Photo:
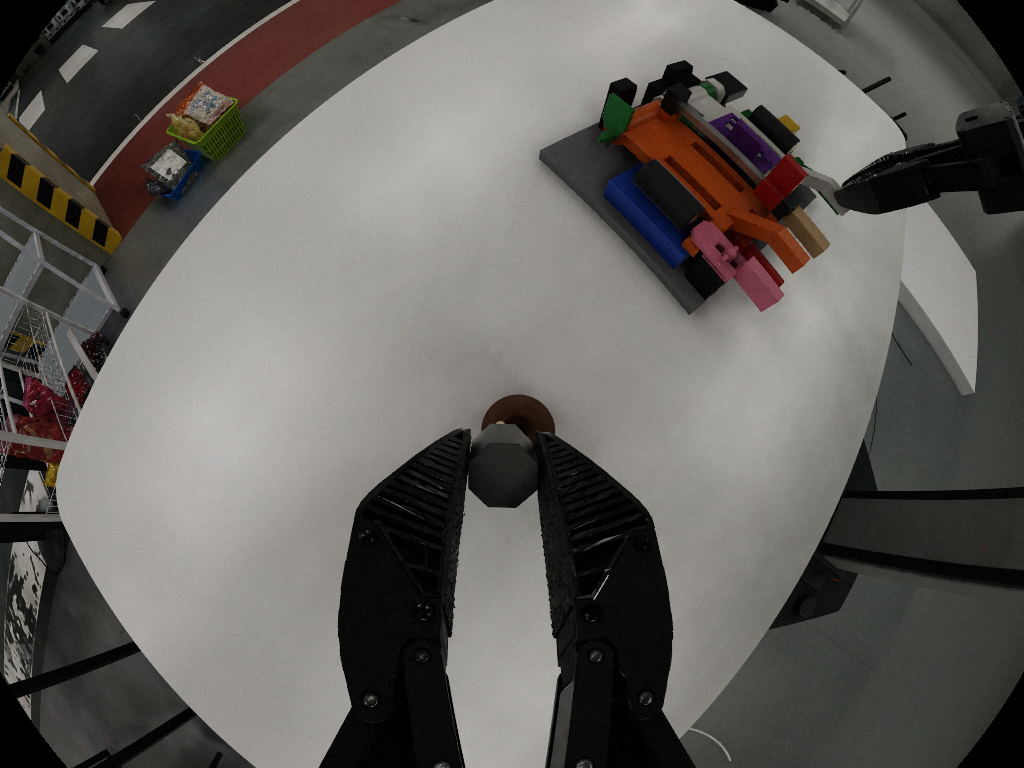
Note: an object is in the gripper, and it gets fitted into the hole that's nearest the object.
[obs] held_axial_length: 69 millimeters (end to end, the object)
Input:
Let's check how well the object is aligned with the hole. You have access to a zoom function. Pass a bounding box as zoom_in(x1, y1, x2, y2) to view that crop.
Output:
zoom_in(440, 370, 560, 490)
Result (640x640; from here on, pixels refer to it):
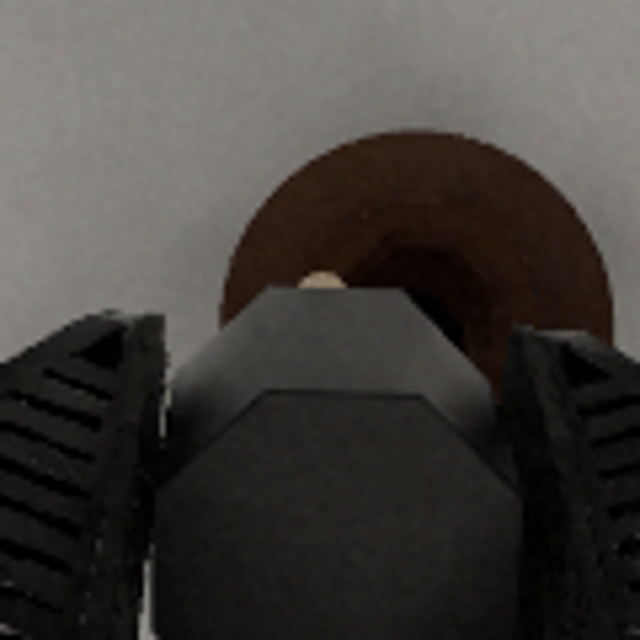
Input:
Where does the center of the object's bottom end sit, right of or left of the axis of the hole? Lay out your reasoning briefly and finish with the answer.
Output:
Leading end at (321, 292), hole at (425, 313)
Gap along the axis ≈ 9.3 mm
Pushed straight in, it lands at (321, 301)
Its miss has a component of 103.9 px left
Scale that way ≈ 10.59 px/mm
Offset = 103.9 / 10.59 = 9.8 mm
So: Left
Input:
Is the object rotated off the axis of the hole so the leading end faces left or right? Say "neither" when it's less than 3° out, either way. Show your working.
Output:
Leading end at (321, 292)
50 mm back along its center line: (331, 467)
If it were straight, that would be at (324, 224)
The difference has a component of 8.1 px right
At about 14.85 px/mm, that's 8.1 / 14.85 = 0.5 mm
Its upper end leans asin(0.5 / 50) = 1° that way, so its leading end points left
So: neither
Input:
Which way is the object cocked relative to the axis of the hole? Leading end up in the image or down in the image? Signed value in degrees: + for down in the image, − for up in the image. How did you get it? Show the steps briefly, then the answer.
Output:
Leading end at (321, 292)
50 mm back along its center line: (331, 467)
If it were straight, that would be at (324, 224)
The difference has a component of 240.4 px down in the image
At about 14.78 px/mm, that's 240.4 / 14.78 = 16.3 mm
Its upper end leans asin(16.3 / 50) = 19° that way, so its leading end points up in the image
So: -19
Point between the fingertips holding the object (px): (336, 366)
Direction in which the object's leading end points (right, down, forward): [-0.04, -0.14, 0.99]
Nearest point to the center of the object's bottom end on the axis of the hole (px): (430, 305)
